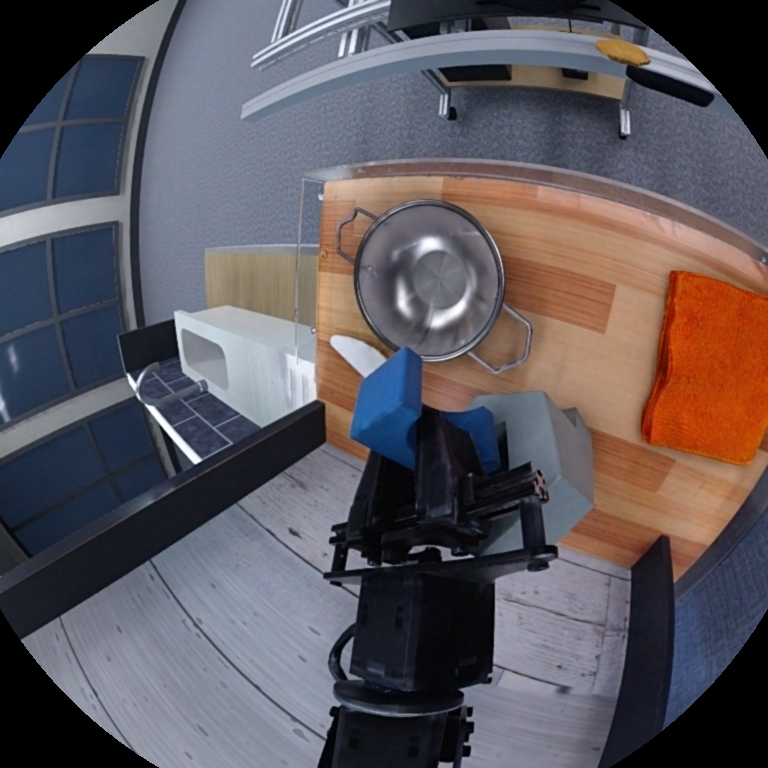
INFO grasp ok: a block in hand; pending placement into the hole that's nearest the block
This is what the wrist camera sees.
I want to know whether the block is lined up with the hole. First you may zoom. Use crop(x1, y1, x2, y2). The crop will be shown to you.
crop(320, 350, 520, 550)
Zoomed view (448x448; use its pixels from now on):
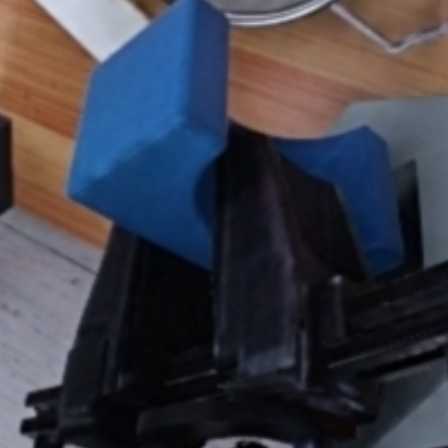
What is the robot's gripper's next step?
Swing the block's back end 6.4° farther from the camera, pivoting on its leading end. Shift the block 2.8 mm down in the image and 2.8 mm closer to the camera. Then guide it straight in.
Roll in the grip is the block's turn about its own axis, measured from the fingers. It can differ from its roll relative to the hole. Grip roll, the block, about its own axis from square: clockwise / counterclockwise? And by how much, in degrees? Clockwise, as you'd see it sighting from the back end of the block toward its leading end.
0.9° counterclockwise
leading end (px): [340, 226]
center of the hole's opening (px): [354, 253]
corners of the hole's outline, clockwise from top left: [298, 217], [415, 157], [427, 297], [289, 346]
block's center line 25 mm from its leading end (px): [265, 177]
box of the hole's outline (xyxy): [289, 157, 427, 346]
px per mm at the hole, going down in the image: 4.7
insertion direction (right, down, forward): [0.77, 0.55, 0.33]
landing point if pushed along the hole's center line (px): [355, 237]
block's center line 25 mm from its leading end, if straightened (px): [260, 170]
